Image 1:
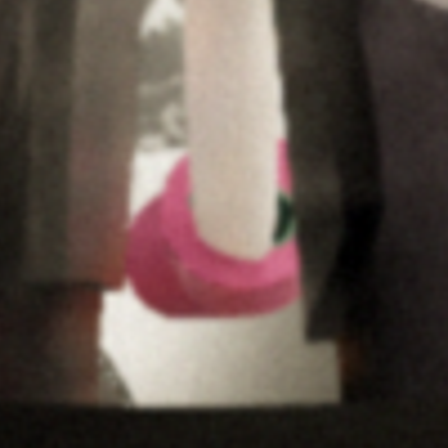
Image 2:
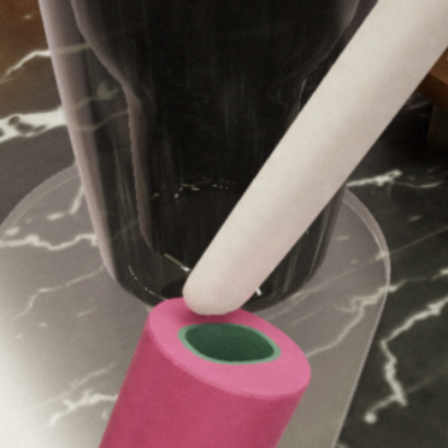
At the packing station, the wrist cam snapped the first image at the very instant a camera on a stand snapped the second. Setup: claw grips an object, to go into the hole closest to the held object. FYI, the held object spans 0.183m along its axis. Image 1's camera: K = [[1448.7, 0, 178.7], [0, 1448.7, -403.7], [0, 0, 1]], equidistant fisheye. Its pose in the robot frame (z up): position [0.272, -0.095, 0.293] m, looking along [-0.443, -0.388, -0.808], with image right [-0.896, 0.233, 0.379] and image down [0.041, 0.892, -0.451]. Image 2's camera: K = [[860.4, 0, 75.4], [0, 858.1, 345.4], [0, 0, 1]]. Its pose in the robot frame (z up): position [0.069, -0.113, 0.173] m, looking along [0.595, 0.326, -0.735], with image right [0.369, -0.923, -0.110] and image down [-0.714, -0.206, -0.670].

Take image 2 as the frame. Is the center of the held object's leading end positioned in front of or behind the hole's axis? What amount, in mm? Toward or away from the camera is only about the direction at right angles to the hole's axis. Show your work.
Image 2: leading end at (201, 311), hole at (230, 342)
Image 1: leading end at (234, 247), hole at (244, 207)
Let g be the gap along the axis, d the offset away from image 2's camera, and s the offset to the right in image 2
s ≈ -6.4 mm
In image 2 it looks 3.0 mm out along the axis: 0.89 g + 0.46 d + 0.01 s = 3.0
In image 1 it looks -2.1 mm across the axis (right is positive): -0.96 d - 0.27 s = -2.1
Solving: g = 1.4 mm, d = 4.0 mm
=> 4.0 mm behind
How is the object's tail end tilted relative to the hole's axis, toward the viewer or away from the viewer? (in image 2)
toward
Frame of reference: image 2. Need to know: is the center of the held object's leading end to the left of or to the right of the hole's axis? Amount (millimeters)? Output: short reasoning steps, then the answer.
Leading end at (201, 311), hole at (230, 342)
Gap along the axis ≈ 1.5 mm
Pushed straight in, it lands at (198, 318)
Its miss has a component of 38.3 px to the left
Scale that way ≈ 5.95 px/mm
Offset = 38.3 / 5.95 = 6.4 mm
=> 6.4 mm left
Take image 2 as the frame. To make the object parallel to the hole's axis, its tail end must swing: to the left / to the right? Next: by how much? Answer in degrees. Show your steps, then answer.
Leading end at (201, 311)
50 mm back along its center line: (390, 55)
If it were straight, that would be at (323, 17)
The difference has a component of 76.5 px to the right
At about 7.3 px/mm, that's 76.5 / 7.3 = 10.5 mm
Its tail end leans asin(10.5 / 50) = 12° that way, so its leading end points to the left
=> 12° left
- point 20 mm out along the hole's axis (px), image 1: (243, 179)
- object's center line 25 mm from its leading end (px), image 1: (233, 180)
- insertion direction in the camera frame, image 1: [0.05, 0.61, 0.79]
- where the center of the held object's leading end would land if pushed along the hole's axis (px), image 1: (234, 249)
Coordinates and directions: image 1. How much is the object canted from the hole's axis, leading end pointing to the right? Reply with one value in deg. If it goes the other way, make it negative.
-1
